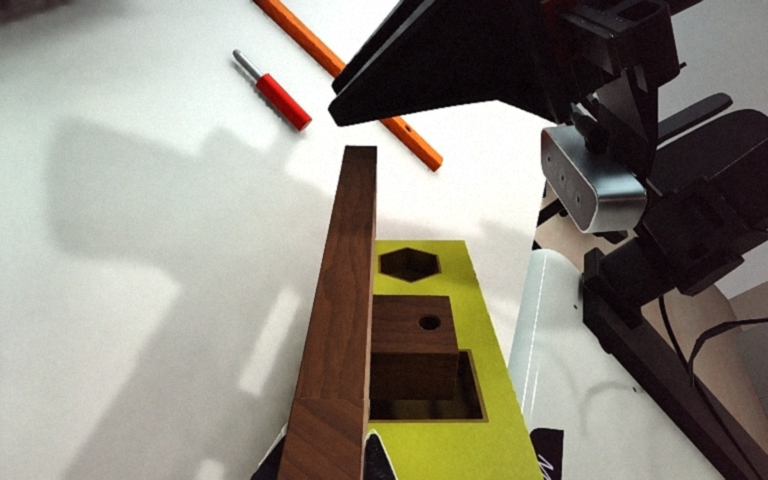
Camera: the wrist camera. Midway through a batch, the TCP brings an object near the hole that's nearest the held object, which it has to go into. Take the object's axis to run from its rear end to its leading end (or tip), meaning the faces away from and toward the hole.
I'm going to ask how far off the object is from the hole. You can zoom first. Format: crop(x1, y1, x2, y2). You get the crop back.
crop(260, 200, 540, 480)
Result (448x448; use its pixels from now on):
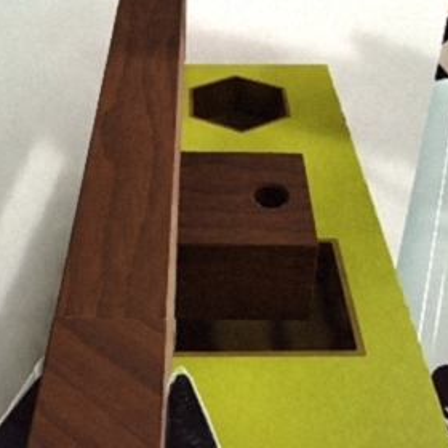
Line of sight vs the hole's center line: 46°
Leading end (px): (226, 267)
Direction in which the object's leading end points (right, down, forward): [-0.02, 0.86, 0.52]
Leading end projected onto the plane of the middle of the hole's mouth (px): (225, 278)

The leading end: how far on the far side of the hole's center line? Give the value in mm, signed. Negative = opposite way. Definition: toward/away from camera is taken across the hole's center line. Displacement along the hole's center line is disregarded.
3

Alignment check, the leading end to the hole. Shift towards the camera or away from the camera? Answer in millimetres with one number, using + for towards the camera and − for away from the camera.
3

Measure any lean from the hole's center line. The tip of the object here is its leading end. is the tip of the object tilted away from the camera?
yes

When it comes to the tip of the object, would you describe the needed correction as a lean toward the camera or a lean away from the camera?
Toward

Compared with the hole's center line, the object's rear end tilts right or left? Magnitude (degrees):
1° right

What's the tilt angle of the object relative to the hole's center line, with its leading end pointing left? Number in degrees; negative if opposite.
1
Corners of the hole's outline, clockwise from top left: (175, 242), (331, 242), (357, 350), (173, 351)
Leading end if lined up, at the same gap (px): (259, 281)
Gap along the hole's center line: 3 mm
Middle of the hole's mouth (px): (259, 292)

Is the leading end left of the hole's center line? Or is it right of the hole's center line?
Left
